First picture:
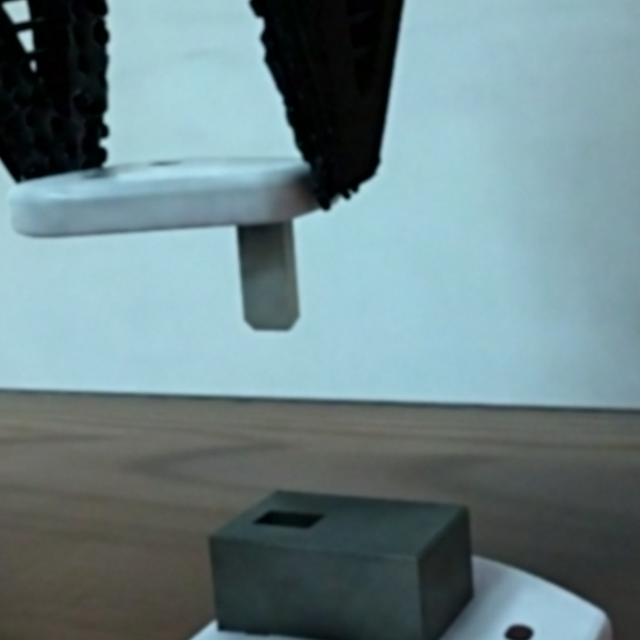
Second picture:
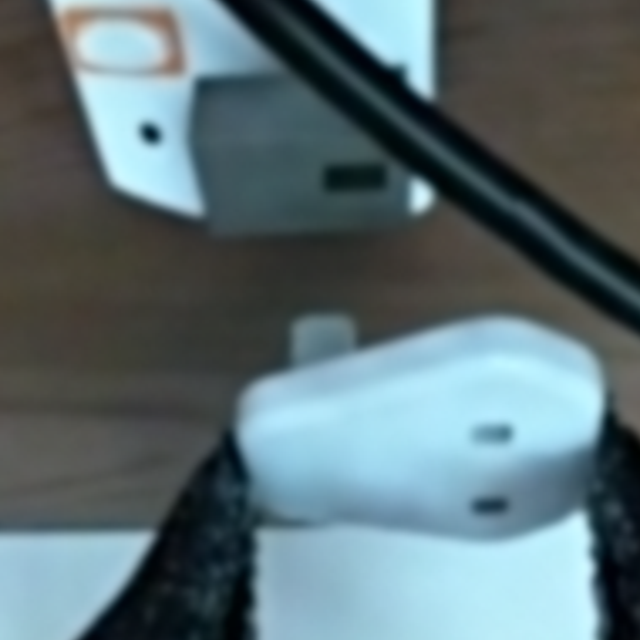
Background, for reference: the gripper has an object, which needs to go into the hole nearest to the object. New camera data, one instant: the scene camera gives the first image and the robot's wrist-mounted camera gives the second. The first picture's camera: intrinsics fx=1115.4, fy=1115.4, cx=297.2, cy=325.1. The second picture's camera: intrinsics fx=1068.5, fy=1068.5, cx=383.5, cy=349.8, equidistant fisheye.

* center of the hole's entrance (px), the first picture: (288, 519)
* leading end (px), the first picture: (272, 329)
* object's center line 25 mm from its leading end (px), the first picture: (259, 167)
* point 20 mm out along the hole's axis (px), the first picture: (278, 403)
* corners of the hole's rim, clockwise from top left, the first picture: (250, 523), (270, 510), (326, 515), (308, 529)
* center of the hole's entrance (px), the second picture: (354, 177)
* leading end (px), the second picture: (324, 320)
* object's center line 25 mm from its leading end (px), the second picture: (318, 475)
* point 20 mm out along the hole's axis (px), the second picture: (356, 274)
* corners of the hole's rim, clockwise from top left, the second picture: (320, 165), (387, 162), (387, 189), (323, 192)
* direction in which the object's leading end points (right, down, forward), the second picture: [0.00, -0.82, 0.58]
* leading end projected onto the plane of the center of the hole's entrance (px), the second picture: (325, 146)
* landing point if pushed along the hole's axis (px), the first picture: (290, 538)
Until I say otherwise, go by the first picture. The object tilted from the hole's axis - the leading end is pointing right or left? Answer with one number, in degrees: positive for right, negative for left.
0
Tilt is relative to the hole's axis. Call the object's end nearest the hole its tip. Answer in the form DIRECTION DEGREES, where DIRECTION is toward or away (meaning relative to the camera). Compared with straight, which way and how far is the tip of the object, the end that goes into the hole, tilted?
away 3
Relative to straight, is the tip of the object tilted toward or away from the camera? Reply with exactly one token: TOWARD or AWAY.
AWAY
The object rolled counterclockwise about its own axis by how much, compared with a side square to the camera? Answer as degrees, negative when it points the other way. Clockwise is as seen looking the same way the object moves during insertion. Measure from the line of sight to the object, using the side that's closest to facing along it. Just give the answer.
-26
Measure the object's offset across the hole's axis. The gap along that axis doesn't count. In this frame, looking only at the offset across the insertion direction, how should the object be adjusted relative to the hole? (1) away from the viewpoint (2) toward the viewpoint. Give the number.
1
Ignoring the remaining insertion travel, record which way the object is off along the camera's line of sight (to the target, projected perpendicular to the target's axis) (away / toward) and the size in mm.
Toward, 9.1 mm
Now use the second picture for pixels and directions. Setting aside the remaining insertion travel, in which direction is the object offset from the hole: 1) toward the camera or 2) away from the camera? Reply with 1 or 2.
1
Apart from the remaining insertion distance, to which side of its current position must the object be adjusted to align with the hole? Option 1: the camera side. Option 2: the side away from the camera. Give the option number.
2
